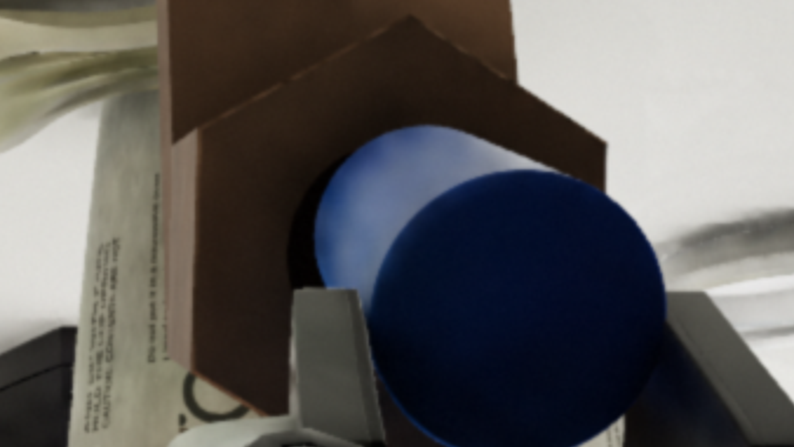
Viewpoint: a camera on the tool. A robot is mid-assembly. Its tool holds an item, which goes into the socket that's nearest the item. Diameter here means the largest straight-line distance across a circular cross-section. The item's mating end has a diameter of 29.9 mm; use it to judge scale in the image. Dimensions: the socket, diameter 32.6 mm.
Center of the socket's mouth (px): [402, 256]
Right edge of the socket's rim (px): [516, 256]
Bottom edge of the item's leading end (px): [419, 342]
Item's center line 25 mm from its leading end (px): [455, 264]
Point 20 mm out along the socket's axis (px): [439, 256]
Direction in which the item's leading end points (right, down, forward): [-0.01, -0.19, 0.98]
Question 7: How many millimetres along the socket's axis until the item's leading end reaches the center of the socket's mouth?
Unclear when looking along the axis: about 0 to 14 mm. A look from the side would help.
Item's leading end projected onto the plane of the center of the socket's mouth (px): [413, 235]
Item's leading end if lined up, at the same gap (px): [412, 256]
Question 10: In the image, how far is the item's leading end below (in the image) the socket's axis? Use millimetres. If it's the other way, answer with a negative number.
-2.9
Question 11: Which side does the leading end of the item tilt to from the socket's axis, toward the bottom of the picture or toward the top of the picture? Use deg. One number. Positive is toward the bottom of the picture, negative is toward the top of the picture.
-8.8
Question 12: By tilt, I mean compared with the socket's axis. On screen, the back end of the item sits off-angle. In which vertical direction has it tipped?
Down
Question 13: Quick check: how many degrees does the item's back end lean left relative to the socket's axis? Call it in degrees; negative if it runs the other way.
5.2
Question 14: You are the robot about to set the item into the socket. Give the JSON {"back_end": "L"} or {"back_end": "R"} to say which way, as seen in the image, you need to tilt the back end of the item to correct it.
{"back_end": "R"}
